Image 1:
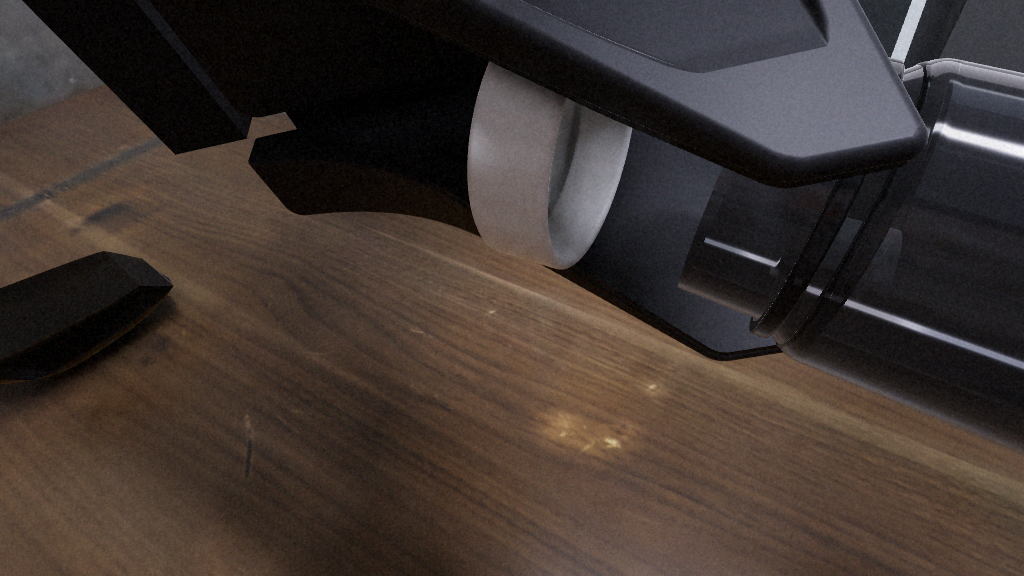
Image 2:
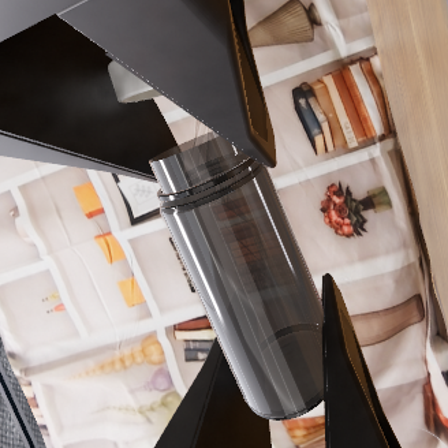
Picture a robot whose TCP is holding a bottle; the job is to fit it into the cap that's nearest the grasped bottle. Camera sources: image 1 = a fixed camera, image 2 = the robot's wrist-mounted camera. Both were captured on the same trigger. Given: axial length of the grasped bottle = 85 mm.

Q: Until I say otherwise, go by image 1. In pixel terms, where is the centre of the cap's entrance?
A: (597, 150)
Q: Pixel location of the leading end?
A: (725, 179)
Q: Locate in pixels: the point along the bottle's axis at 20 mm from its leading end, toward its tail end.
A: (898, 233)
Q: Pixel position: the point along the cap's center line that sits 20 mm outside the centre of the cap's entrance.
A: (744, 180)
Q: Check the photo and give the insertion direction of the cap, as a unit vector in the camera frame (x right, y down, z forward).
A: [-0.88, -0.29, 0.37]
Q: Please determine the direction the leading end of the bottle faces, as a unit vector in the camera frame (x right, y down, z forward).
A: [-0.86, -0.38, 0.33]
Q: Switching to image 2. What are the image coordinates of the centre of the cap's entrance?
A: (177, 87)
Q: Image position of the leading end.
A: (195, 141)
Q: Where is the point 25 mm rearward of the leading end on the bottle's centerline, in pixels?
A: (225, 212)
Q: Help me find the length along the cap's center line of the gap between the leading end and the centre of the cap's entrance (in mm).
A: 17.8
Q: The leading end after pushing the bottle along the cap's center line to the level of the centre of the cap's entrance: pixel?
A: (178, 87)
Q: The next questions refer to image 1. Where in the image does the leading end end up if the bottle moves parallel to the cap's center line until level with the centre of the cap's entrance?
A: (595, 152)
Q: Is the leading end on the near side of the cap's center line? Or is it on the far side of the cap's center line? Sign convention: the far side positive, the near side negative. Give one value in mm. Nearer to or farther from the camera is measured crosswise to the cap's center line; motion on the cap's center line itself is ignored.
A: -0.6
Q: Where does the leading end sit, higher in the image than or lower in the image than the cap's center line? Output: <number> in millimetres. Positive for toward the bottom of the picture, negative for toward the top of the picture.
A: 0.3
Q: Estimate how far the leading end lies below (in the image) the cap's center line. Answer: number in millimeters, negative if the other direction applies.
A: 0.3
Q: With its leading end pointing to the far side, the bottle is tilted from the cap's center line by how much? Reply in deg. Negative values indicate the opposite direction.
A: -1
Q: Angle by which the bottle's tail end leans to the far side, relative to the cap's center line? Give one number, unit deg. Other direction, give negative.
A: 1
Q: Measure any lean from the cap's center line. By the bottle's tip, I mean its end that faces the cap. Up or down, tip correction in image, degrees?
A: Down 6°
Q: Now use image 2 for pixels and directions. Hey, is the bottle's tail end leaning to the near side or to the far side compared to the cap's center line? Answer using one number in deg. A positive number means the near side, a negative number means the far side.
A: -1
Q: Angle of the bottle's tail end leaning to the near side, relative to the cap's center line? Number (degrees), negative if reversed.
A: -1
